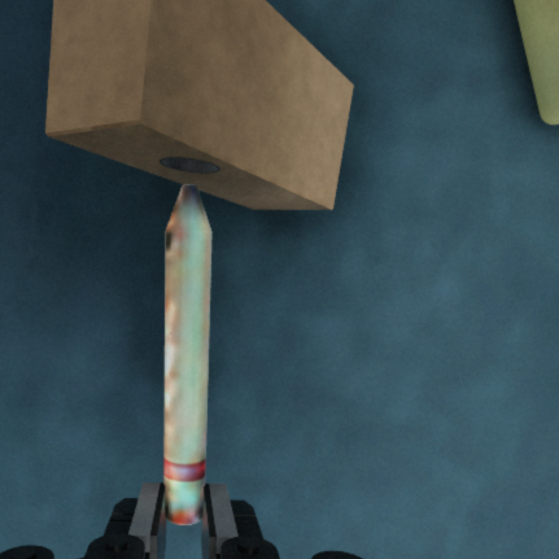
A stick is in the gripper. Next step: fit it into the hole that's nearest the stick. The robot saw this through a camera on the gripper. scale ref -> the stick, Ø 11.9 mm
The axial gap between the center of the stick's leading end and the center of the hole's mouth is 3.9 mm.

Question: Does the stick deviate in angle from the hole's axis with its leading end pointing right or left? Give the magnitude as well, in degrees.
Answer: Left, 6 deg
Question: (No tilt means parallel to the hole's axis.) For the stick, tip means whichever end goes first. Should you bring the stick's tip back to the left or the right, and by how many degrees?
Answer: The right, 6°
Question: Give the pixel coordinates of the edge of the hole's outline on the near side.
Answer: (190, 158)
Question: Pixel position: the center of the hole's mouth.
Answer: (189, 165)
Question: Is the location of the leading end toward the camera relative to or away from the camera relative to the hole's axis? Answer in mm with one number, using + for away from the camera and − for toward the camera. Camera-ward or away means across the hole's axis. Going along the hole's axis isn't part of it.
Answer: 2.6
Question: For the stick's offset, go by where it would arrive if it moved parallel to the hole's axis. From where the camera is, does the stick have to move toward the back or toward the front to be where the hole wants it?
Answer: front
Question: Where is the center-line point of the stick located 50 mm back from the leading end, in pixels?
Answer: (186, 379)
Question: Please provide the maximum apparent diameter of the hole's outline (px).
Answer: 56 px
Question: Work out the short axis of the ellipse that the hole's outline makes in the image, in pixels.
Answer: 13 px
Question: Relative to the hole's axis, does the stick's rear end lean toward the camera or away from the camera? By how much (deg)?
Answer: Away, 3 deg
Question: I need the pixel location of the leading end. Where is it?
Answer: (189, 184)
